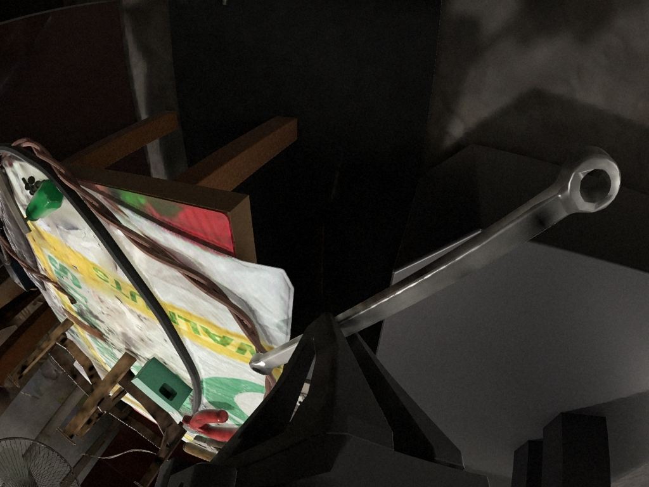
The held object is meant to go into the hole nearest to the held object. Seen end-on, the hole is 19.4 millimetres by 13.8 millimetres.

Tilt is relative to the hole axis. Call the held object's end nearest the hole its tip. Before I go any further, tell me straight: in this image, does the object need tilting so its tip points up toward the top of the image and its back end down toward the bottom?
Yes
